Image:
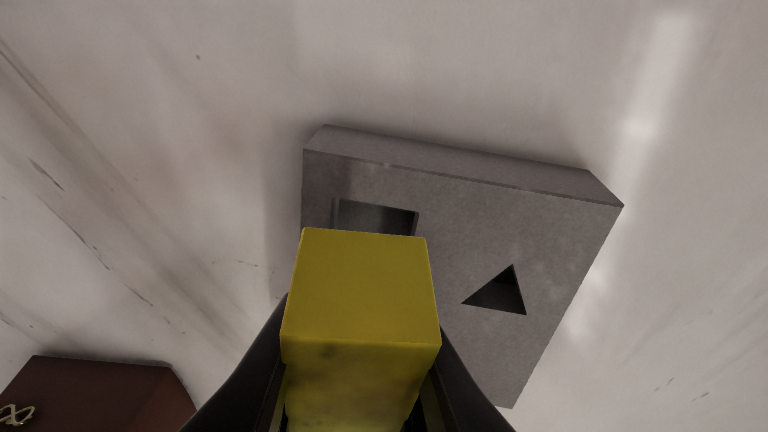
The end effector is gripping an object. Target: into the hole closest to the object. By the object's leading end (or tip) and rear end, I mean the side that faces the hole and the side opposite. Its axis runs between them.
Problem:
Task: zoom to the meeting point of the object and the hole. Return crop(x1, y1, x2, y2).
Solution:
crop(140, 2, 570, 432)
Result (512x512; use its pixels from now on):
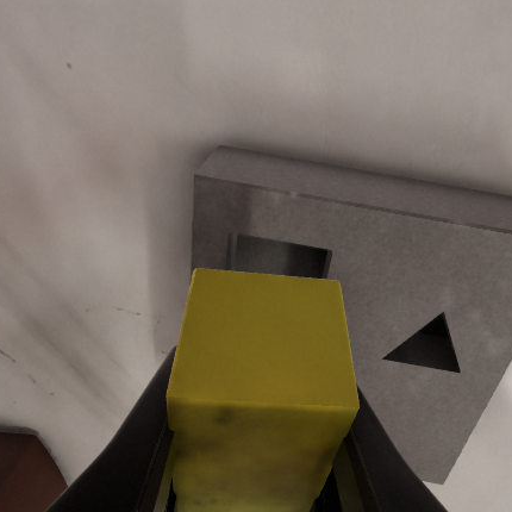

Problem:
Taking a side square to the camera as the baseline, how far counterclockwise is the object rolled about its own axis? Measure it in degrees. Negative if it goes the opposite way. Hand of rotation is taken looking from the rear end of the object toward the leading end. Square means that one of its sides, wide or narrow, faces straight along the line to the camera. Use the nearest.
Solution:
-4

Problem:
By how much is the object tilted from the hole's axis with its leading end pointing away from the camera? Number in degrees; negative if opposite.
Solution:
-9

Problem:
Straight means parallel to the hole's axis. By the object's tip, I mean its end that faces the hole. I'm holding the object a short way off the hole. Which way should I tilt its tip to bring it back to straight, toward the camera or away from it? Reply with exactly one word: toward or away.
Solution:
away

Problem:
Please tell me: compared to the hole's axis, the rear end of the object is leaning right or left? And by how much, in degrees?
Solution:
right, 8°

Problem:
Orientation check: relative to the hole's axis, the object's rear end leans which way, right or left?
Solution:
right

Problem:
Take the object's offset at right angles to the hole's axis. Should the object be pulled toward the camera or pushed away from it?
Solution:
pushed

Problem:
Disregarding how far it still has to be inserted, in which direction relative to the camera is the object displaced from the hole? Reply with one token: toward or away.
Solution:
toward

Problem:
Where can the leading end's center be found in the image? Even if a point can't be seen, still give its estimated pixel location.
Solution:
[255, 358]

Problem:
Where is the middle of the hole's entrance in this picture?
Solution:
[268, 320]

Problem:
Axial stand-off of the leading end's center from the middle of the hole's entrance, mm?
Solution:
31 mm

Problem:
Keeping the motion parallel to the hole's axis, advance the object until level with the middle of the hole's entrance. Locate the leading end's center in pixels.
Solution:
[272, 286]

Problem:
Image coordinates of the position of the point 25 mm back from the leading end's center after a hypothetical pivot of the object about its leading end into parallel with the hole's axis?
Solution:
[235, 449]
